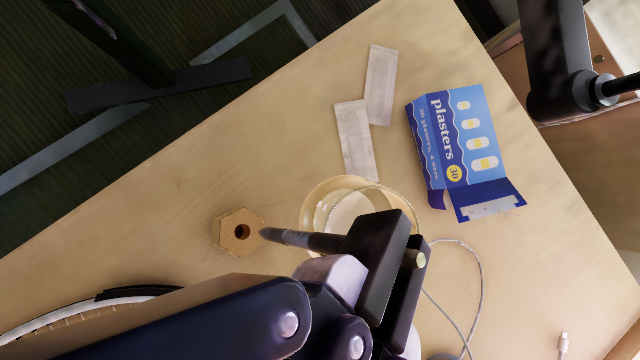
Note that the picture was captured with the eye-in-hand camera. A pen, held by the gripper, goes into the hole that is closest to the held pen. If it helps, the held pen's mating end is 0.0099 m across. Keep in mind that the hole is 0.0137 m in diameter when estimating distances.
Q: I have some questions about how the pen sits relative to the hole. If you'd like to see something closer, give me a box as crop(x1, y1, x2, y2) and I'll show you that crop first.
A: crop(210, 180, 310, 280)
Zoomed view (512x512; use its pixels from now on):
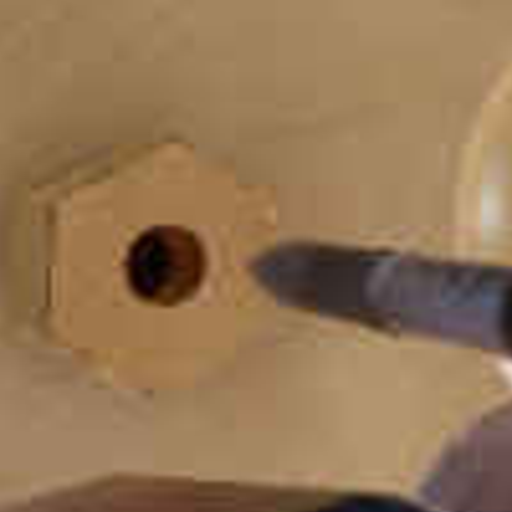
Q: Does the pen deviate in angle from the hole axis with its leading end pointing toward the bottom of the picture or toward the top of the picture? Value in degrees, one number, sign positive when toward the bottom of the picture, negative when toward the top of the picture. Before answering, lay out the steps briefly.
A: Leading end at (250, 266)
50 mm back along its center line: (399, 292)
If it were straight, that would be at (385, 274)
The difference has a component of 18.1 px toward the bottom of the picture
At about 8.83 px/mm, that's 18.1 / 8.83 = 2.0 mm
Its rear end leans asin(2.0 / 50) = 2° that way, so its leading end points toward the top of the picture
Answer: -2
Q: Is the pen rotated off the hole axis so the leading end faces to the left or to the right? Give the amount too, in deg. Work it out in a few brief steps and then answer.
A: Leading end at (250, 266)
50 mm back along its center line: (399, 292)
If it were straight, that would be at (385, 274)
The difference has a component of 14.5 px to the right
At about 7.98 px/mm, that's 14.5 / 7.98 = 1.8 mm
Its rear end leans asin(1.8 / 50) = 2° that way, so its leading end points to the left
Answer: 2° left
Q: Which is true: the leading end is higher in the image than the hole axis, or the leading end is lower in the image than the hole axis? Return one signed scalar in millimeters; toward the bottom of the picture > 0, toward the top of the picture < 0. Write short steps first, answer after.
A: Leading end at (250, 266), hole at (166, 264)
Gap along the axis ≈ 32.3 mm
Pushed straight in, it lands at (191, 263)
Its miss has a component of 1.4 px toward the top of the picture
Scale that way ≈ 6.08 px/mm
Offset = 1.4 / 6.08 = 0.2 mm
Answer: -0.2
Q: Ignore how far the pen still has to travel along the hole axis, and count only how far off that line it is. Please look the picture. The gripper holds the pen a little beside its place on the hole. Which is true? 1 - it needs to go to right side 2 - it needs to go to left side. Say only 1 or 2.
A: 2
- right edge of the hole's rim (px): (207, 264)
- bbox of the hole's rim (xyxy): [125, 223, 206, 306]
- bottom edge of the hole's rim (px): (164, 307)
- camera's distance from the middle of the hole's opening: 23.3 cm
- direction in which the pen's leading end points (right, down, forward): [-0.54, 0.11, 0.83]
